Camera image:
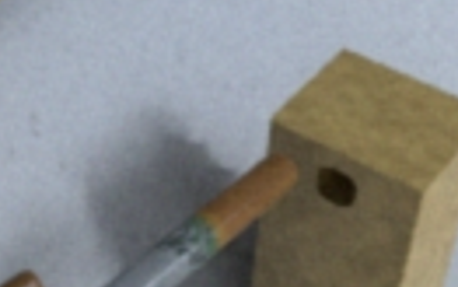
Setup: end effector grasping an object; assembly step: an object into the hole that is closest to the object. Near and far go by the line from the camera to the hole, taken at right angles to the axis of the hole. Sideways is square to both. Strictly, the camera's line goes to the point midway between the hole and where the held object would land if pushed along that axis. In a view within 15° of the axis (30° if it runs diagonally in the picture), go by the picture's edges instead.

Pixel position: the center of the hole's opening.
[336, 187]

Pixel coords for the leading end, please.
[283, 168]

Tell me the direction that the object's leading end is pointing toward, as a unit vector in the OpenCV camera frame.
[0.66, -0.49, 0.57]

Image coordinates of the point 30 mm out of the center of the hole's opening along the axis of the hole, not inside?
[244, 285]

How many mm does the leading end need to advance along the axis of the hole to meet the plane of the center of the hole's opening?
7 mm

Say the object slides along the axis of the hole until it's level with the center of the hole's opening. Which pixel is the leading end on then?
[303, 148]

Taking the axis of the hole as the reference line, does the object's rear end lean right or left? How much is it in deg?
left, 4°

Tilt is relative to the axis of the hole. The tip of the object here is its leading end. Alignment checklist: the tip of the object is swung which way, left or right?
right

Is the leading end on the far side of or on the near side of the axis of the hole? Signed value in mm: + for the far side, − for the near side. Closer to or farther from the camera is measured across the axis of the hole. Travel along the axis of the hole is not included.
-2

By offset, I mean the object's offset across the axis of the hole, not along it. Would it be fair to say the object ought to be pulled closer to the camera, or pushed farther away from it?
pushed
